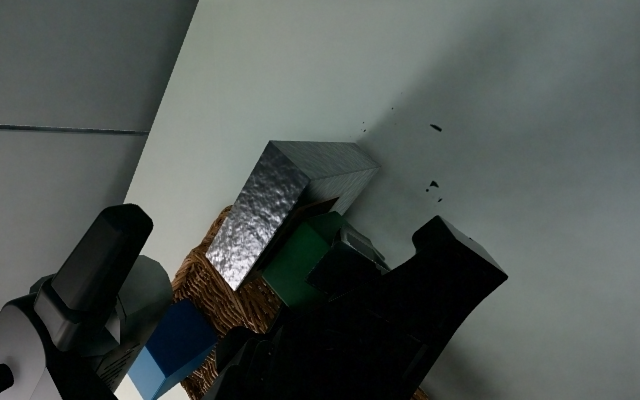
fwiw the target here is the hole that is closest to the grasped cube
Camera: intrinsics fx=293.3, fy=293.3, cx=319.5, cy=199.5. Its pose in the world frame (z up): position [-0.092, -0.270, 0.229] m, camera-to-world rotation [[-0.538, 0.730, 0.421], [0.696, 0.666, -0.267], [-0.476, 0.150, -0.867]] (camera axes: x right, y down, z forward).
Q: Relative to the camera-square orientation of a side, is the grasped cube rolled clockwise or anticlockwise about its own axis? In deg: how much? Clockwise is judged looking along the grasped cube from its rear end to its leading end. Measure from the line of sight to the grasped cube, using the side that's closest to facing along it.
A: 28° anticlockwise
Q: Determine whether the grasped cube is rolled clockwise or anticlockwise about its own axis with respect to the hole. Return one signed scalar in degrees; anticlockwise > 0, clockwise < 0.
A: -7
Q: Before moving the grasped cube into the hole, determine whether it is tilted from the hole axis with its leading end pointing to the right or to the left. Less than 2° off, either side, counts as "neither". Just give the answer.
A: neither
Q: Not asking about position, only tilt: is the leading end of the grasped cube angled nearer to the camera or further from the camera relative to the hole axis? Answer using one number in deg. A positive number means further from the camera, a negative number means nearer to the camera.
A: 0
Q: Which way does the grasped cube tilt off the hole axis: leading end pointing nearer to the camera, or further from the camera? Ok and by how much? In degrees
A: 0°
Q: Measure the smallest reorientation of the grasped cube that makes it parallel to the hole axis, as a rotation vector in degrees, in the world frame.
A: [0, 0, 0]
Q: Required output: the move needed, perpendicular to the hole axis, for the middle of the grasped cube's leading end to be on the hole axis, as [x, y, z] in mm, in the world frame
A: [-9.0, 0.0, 6.6]
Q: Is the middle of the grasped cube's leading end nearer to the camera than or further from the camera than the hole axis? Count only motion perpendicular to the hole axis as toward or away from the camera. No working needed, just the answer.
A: Further
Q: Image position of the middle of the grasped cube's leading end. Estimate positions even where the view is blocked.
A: [300, 239]
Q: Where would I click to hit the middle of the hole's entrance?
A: [300, 231]
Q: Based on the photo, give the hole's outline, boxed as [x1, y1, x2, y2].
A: [255, 196, 340, 272]
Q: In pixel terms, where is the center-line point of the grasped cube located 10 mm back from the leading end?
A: [310, 250]
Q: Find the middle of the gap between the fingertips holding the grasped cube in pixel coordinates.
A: [327, 265]
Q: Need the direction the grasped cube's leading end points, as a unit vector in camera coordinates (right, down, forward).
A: [-0.69, -0.67, 0.26]
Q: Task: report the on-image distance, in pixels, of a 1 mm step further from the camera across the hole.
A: 0.4
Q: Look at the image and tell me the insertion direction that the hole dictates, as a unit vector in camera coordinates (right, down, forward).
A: [-0.70, -0.67, 0.27]
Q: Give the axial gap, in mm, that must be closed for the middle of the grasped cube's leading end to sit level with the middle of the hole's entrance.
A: 1.2 mm
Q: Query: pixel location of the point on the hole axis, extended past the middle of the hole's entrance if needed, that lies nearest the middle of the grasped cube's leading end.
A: [301, 233]
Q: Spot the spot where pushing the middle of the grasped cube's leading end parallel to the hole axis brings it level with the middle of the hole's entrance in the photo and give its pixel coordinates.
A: [298, 238]
